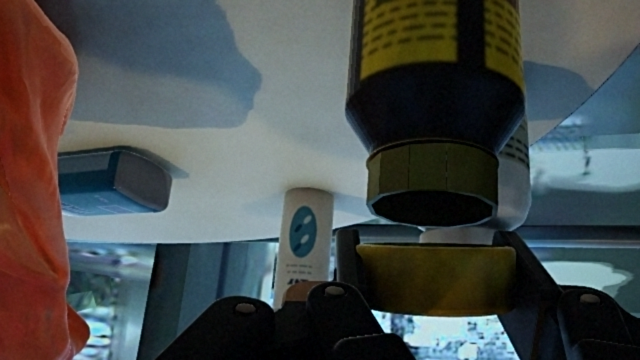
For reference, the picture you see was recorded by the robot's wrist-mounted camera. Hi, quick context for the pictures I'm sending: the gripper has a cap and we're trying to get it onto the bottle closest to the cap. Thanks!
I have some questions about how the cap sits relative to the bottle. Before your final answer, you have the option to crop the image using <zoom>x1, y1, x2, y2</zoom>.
<zoom>320, 90, 570, 340</zoom>
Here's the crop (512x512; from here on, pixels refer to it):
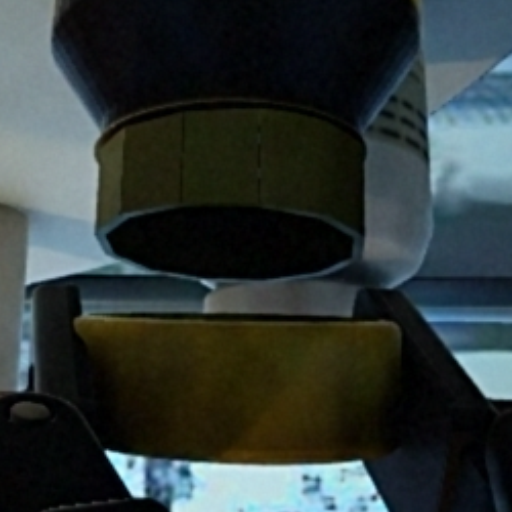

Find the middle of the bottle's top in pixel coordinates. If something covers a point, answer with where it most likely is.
(228, 247)

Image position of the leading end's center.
(231, 315)

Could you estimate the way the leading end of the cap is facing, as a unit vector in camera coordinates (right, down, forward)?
[0.02, -1.00, 0.08]

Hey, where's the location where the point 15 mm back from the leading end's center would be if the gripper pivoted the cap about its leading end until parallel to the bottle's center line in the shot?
(229, 431)

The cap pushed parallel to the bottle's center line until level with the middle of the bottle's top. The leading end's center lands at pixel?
(232, 239)

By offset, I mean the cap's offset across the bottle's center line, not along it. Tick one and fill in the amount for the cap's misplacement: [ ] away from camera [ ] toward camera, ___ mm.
Toward camera, 3.5 mm

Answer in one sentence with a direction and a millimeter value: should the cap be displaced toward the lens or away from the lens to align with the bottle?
It should be displaced 3.5 mm away from the lens.

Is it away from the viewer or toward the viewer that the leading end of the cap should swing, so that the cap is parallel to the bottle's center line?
away

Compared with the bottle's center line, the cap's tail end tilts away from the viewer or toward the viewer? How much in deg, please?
away, 16°
